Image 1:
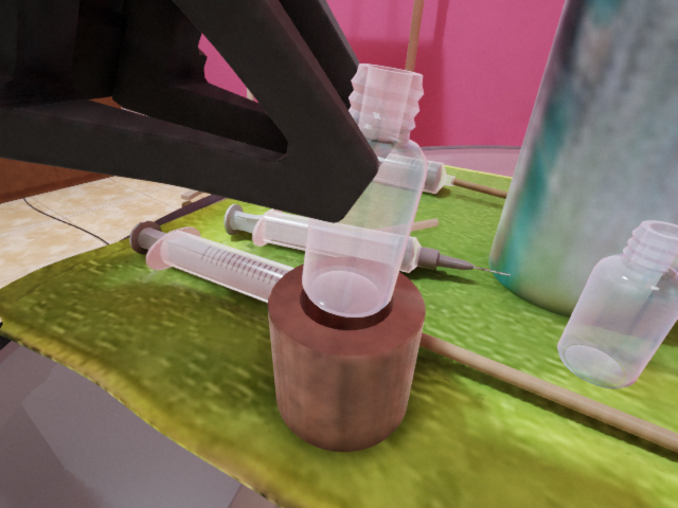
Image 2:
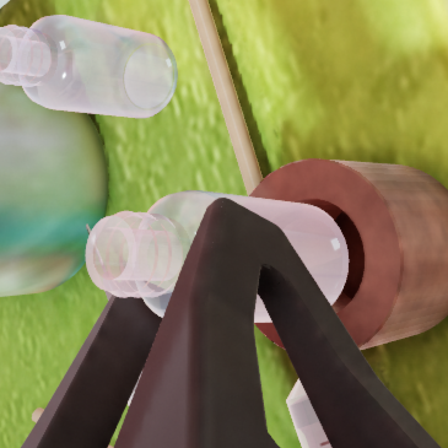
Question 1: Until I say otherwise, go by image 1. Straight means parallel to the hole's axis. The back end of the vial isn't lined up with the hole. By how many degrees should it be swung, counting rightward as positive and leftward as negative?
-7°

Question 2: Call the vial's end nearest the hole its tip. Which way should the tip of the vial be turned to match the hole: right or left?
Right

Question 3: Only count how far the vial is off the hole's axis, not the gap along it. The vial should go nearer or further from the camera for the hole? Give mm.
Nearer, 0.7 mm.

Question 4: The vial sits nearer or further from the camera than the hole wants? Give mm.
Further, 0.7 mm.

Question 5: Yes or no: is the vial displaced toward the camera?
No
